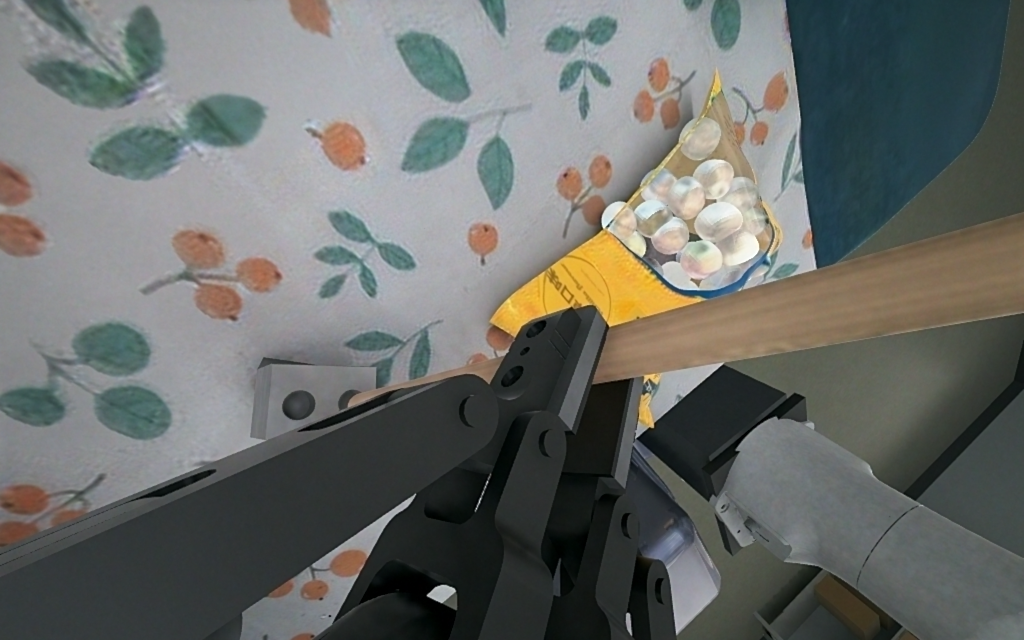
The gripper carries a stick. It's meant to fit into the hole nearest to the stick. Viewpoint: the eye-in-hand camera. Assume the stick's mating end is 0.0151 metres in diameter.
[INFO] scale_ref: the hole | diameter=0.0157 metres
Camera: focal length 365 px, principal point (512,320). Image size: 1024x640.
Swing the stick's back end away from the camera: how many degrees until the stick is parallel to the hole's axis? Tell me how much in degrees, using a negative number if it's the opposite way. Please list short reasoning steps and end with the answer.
Leading end at (360,407)
50 mm back along its center line: (409,396)
If it were straight, that would be at (406,405)
The difference has a component of 3.1 px away from the camera
At about 1.98 px/mm, that's 3.1 / 1.98 = 1.6 mm
Its back end leans asin(1.6 / 50) = 2° that way, so its leading end points toward the camera
Answer: -2

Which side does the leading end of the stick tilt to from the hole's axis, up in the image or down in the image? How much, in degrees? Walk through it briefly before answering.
Leading end at (360,407)
50 mm back along its center line: (409,396)
If it were straight, that would be at (406,405)
The difference has a component of 8.5 px up in the image
At about 2.23 px/mm, that's 8.5 / 2.23 = 3.8 mm
Its back end leans asin(3.8 / 50) = 4° that way, so its leading end points down in the image
Answer: 4 deg down
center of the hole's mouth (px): (352,403)
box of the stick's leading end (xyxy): [346, 393, 373, 421]
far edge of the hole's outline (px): (365,402)
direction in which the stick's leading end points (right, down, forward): [-0.72, 0.25, 0.65]
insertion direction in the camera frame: [-0.70, 0.18, 0.69]
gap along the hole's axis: 15.3 mm
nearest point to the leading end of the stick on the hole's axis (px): (363,402)
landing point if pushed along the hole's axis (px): (349,407)
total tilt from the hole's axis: 5 deg
